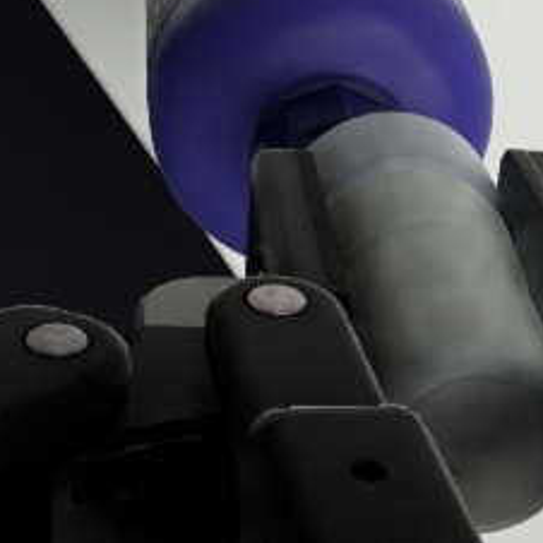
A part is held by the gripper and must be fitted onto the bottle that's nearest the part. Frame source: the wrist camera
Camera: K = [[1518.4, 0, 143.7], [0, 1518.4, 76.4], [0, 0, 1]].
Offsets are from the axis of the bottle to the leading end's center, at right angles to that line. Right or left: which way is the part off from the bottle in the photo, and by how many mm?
Right, 4.4 mm
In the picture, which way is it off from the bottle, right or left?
right
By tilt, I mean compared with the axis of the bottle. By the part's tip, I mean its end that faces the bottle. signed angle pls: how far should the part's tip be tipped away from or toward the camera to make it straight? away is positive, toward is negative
-3°
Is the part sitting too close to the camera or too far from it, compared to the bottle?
Too close
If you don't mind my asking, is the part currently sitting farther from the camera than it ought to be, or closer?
closer
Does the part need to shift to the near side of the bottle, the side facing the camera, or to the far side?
far
